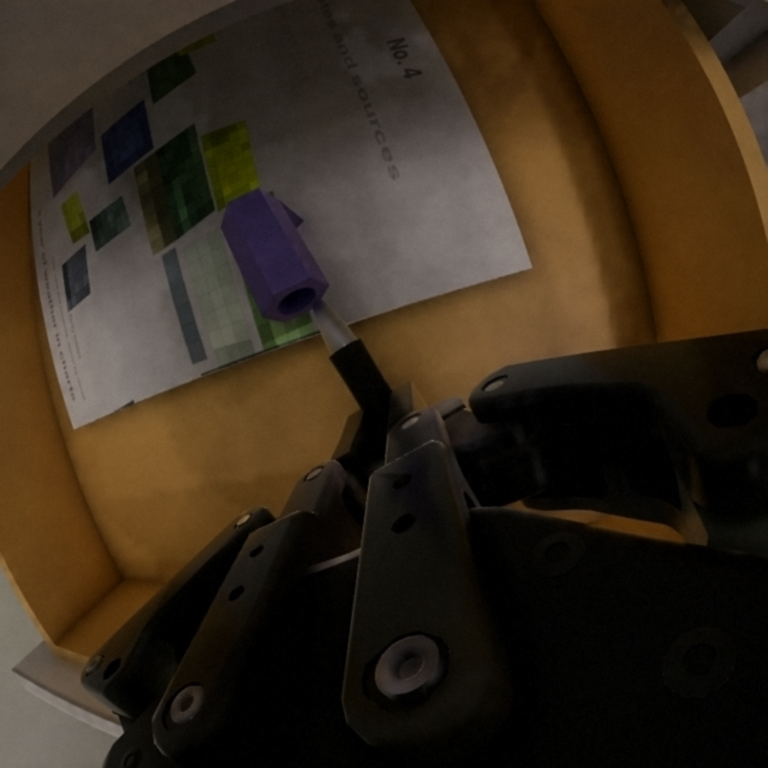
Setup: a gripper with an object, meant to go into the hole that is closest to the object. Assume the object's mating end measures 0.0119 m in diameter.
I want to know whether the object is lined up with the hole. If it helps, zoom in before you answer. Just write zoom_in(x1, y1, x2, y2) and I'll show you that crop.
zoom_in(230, 260, 410, 440)
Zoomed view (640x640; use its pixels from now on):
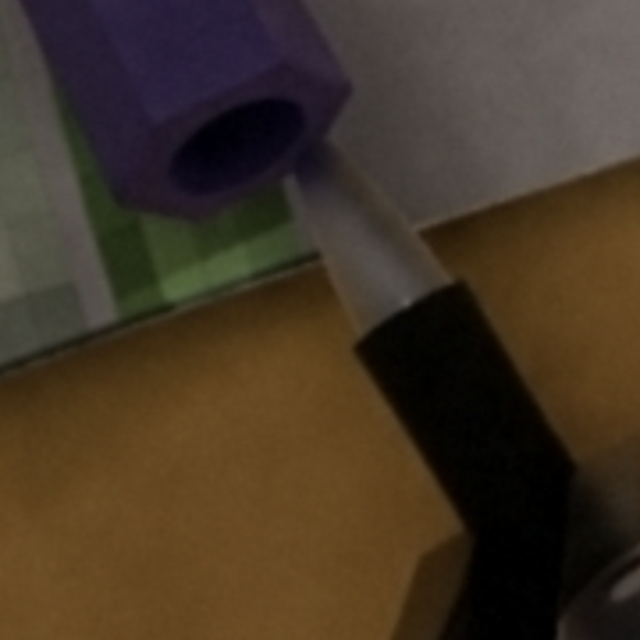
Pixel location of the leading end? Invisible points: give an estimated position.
(309, 149)
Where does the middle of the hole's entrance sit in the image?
(237, 147)
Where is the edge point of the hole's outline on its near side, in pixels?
(217, 115)
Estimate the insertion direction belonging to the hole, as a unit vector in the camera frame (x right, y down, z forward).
[-0.50, -0.84, 0.19]
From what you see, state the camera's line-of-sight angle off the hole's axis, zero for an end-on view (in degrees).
62.0 degrees
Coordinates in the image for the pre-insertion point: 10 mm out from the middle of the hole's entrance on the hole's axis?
(288, 241)
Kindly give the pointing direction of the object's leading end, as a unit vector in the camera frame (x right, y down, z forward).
[-0.52, -0.85, -0.05]
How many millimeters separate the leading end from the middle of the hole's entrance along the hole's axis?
1.3 mm
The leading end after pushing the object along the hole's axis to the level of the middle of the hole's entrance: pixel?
(302, 138)
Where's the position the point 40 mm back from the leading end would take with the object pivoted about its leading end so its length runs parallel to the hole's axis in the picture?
(536, 544)
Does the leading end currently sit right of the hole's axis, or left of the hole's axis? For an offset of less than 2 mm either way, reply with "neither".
Right
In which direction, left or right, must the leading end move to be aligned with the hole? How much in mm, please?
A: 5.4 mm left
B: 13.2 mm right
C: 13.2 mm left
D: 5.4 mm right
A
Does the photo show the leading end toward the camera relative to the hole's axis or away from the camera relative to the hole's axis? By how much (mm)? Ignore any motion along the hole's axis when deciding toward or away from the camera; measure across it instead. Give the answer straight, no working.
Away, 4.5 mm
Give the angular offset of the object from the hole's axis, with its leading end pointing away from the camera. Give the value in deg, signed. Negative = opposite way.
-13.7
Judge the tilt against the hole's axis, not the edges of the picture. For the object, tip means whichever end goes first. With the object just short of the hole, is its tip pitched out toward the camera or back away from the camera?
Out toward the camera
